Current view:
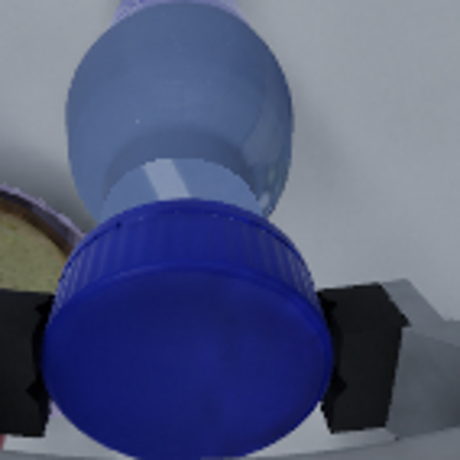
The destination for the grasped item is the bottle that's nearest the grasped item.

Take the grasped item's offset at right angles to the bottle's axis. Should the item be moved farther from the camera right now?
Yes
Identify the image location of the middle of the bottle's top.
[183, 230]
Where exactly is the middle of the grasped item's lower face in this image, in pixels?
[185, 308]
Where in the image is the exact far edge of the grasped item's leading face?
[188, 396]
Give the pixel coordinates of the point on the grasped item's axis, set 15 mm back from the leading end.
[186, 368]
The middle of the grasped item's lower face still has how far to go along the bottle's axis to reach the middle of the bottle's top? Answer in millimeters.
32.3 mm
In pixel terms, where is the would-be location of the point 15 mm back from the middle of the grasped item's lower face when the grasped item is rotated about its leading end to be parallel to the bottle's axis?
[187, 371]
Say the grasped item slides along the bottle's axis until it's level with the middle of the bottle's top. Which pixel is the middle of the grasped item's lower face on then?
[182, 214]
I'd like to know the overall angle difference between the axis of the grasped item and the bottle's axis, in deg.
2.2°
